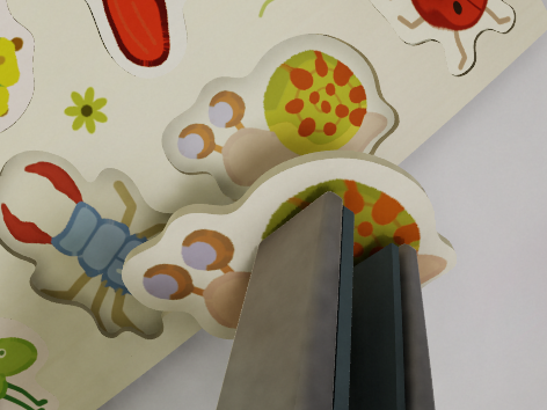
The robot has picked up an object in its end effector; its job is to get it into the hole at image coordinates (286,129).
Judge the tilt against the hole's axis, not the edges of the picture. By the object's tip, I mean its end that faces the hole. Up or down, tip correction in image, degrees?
Down 18°
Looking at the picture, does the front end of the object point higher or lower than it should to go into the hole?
higher
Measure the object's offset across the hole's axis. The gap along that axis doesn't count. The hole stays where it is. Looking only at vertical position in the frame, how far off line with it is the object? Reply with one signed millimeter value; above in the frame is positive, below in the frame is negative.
-23.3 mm
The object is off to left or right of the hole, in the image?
Left
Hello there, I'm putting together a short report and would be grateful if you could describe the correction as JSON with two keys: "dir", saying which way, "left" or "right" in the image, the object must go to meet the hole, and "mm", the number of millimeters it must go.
{"dir": "right", "mm": 14.1}
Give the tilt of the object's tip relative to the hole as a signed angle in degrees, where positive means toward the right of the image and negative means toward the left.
+13°
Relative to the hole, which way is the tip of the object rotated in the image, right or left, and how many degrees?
Right, 13 degrees
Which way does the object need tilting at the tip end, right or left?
Left
